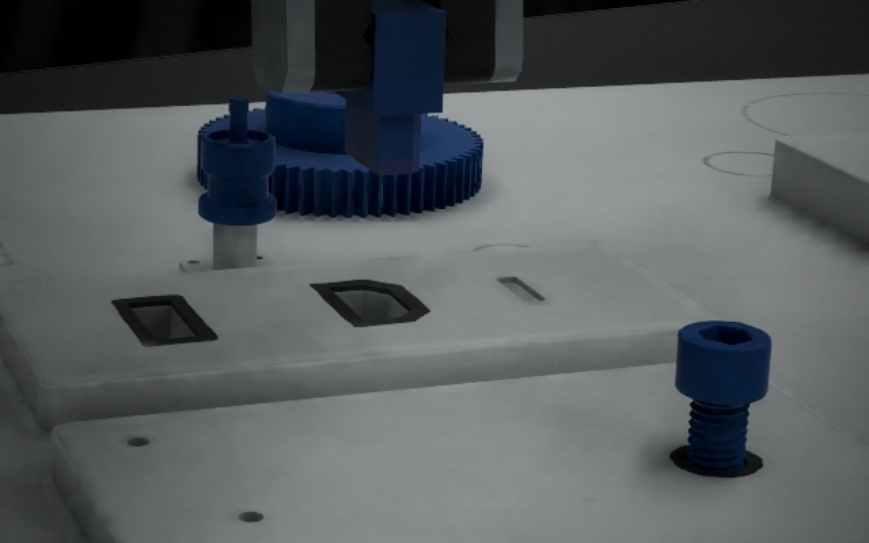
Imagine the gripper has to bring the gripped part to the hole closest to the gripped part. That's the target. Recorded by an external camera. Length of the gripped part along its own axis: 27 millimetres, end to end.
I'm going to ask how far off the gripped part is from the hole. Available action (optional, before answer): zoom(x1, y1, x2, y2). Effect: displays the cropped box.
zoom(180, 0, 640, 460)
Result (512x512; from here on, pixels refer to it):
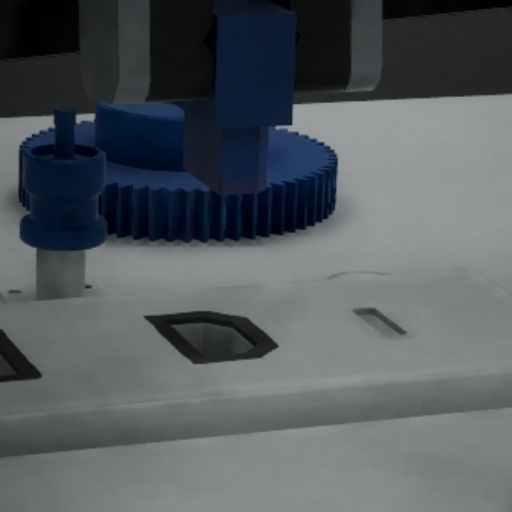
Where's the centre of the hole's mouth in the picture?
(214, 335)
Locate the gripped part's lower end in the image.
(226, 180)
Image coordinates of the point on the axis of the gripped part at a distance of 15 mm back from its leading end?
(229, 81)
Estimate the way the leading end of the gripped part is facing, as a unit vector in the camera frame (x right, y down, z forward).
[-0.03, 0.96, 0.29]
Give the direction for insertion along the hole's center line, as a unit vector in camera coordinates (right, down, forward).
[-0.04, 0.95, 0.30]
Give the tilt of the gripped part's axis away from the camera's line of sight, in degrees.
76
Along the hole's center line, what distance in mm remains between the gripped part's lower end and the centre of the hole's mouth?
25 mm
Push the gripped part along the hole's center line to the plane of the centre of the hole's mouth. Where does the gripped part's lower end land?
(221, 342)
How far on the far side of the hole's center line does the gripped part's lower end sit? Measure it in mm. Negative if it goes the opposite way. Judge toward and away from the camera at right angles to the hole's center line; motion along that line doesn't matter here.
-3
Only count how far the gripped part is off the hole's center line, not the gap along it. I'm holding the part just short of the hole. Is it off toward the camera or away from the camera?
It's off toward the camera.
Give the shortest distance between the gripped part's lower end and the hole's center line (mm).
3
